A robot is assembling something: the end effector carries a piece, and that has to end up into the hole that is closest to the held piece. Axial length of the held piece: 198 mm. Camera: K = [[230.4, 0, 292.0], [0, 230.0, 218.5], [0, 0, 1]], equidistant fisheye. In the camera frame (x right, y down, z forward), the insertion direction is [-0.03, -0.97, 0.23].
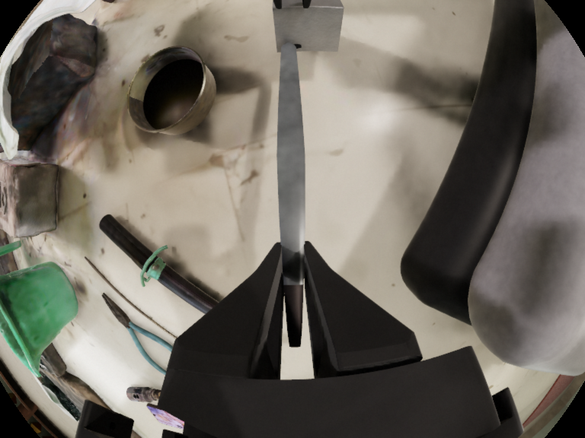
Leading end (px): (288, 44)
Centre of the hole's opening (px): (293, 46)
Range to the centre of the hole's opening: 19.6 cm
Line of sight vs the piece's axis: 35 deg
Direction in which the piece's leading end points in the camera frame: [-0.02, -0.98, 0.19]
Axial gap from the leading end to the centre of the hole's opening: 1 mm
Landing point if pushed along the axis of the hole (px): (288, 43)
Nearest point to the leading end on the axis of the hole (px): (293, 47)
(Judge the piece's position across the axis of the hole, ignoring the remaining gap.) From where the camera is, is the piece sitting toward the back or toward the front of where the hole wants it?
front
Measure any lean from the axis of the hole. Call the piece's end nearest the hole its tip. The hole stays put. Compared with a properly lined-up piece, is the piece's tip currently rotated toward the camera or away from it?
The tip is rotated 2° toward the camera.
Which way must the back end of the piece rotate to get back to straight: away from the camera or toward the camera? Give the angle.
Toward the camera, 2°
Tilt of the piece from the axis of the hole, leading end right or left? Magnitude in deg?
0 deg
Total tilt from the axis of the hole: 2 deg
